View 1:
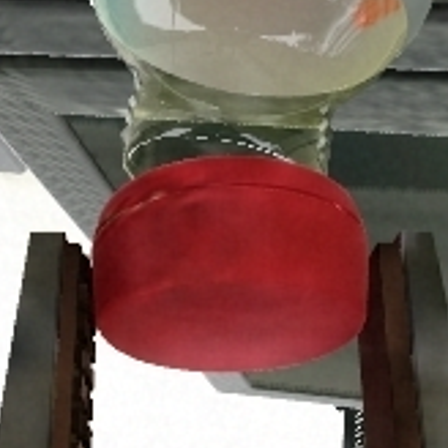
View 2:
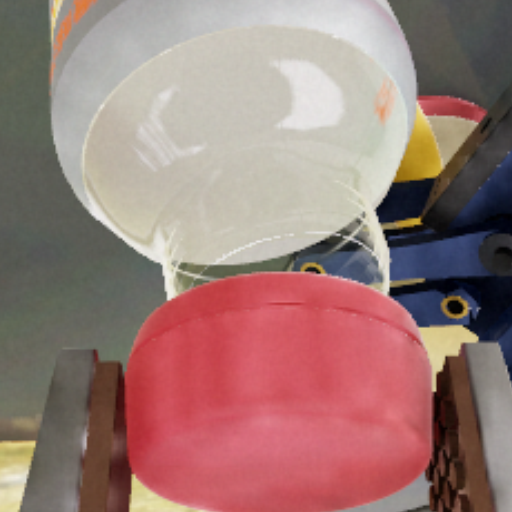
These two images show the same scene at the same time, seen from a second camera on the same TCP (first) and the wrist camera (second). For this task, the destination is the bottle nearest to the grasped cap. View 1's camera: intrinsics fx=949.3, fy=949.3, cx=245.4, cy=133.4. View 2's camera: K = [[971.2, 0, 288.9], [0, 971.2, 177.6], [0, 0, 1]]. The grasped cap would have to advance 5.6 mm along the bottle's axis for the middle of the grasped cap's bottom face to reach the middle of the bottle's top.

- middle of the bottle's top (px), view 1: (220, 180)
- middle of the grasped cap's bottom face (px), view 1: (229, 216)
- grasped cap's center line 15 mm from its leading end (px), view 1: (231, 312)
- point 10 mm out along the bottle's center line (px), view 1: (210, 242)
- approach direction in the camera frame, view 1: [0.14, -0.89, 0.43]
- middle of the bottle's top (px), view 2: (285, 303)
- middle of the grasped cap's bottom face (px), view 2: (277, 340)
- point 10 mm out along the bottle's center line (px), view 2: (300, 364)
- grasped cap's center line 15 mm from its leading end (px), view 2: (280, 449)
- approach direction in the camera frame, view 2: [-0.20, -0.71, 0.68]
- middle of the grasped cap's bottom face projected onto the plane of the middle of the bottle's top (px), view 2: (269, 306)
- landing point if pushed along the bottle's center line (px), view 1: (234, 181)

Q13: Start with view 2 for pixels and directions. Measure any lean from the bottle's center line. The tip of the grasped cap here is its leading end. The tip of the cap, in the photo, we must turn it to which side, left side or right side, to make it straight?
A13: left

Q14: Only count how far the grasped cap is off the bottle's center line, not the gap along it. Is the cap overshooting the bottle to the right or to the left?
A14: left

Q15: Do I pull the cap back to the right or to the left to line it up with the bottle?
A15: right

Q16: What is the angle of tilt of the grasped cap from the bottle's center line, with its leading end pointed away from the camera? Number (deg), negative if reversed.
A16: -6

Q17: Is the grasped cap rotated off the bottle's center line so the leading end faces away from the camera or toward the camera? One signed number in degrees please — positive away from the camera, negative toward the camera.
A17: -6

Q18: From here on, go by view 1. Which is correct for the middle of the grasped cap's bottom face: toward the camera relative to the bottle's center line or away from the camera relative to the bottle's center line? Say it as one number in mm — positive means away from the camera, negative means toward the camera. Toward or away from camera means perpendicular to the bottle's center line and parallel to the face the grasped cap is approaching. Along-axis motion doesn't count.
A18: -0.3
